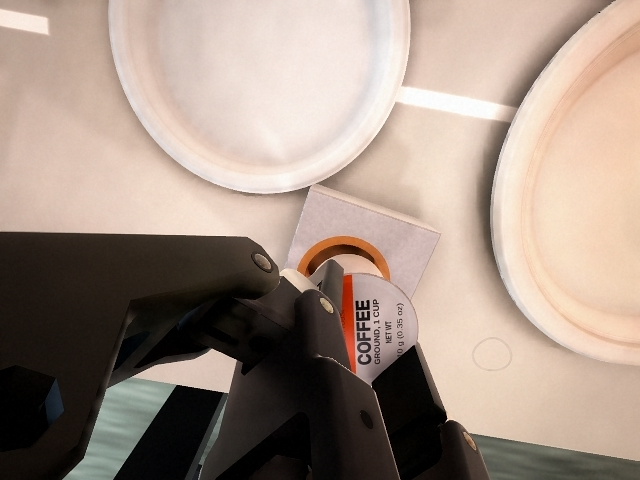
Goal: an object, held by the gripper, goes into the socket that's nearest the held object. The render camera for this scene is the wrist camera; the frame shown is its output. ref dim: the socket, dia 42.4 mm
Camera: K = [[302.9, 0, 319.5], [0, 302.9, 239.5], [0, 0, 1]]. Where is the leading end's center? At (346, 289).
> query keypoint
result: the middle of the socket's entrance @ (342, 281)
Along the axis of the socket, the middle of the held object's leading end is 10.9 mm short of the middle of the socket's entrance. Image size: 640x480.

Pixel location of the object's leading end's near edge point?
(342, 253)
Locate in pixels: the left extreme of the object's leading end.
(309, 294)
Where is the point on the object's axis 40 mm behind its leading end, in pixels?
(354, 326)
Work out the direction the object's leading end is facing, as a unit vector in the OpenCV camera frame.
[0.02, -0.19, 0.98]
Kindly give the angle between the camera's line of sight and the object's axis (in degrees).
21°
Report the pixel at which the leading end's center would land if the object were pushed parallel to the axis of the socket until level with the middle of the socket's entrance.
(345, 281)
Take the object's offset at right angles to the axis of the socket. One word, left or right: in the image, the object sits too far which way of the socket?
right
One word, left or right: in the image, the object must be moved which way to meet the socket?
left
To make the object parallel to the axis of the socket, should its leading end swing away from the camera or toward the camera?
toward
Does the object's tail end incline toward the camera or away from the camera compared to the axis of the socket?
toward
